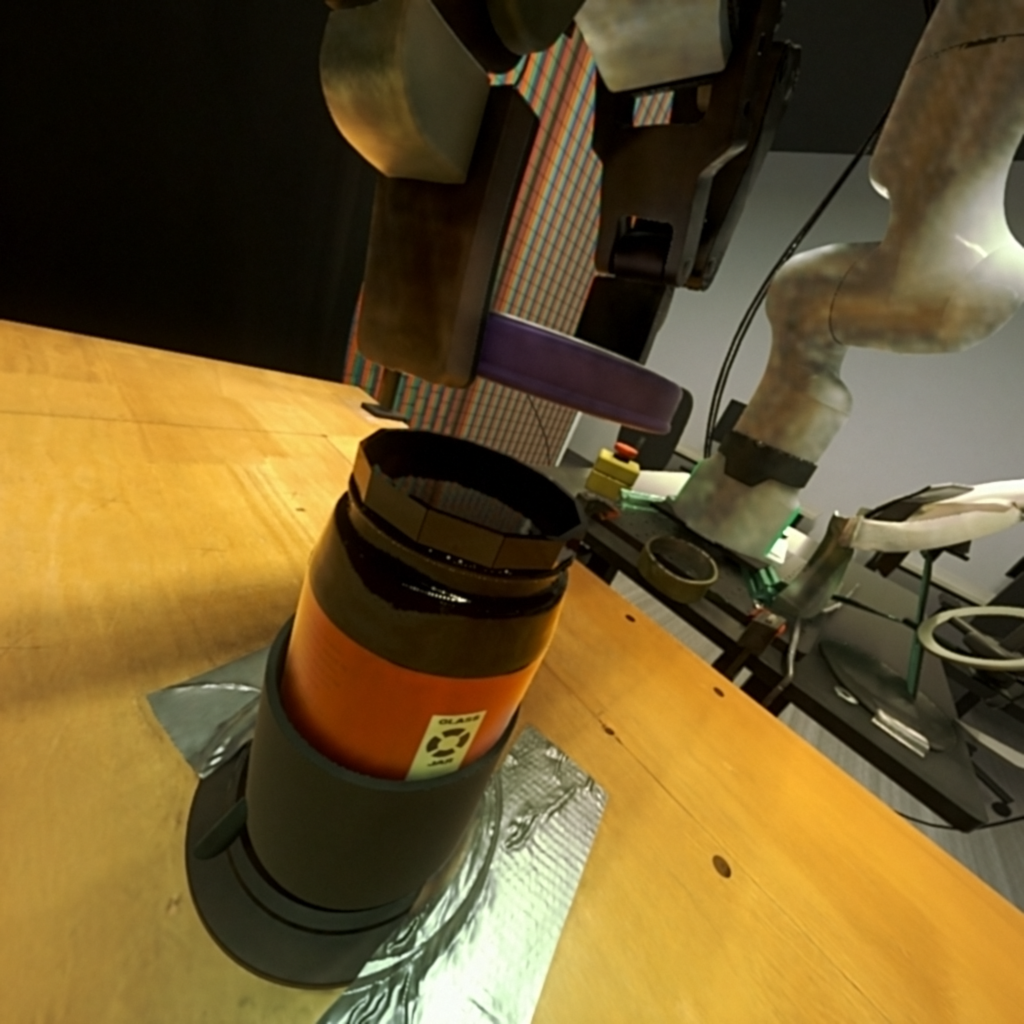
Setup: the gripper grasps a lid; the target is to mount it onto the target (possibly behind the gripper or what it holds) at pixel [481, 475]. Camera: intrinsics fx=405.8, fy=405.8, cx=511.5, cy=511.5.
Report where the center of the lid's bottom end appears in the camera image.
(527, 383)

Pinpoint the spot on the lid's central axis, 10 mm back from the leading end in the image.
(541, 339)

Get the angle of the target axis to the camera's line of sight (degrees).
70.8°

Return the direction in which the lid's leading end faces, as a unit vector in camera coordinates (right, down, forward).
[-0.31, 0.89, 0.34]

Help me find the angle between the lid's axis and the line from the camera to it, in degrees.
87.2°

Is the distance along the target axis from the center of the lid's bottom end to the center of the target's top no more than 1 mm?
no

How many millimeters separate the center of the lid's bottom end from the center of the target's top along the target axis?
25.5 mm

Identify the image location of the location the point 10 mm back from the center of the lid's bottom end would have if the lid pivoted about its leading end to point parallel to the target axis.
(544, 340)

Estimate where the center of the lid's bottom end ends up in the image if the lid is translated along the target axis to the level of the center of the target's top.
(490, 479)

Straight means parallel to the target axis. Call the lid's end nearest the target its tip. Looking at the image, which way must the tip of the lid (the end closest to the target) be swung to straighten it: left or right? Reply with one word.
left

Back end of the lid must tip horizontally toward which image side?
Right

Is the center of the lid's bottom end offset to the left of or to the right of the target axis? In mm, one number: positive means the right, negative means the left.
2.5

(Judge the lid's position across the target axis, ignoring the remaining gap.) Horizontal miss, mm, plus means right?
2.5 mm

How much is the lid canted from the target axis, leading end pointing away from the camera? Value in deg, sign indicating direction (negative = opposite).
-2.5

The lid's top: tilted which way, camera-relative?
Away from the camera.
